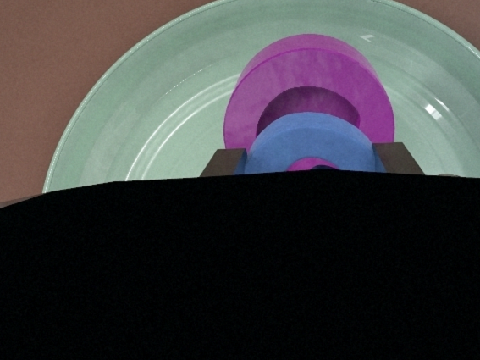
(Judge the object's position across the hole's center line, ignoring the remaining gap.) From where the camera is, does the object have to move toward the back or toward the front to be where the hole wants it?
back
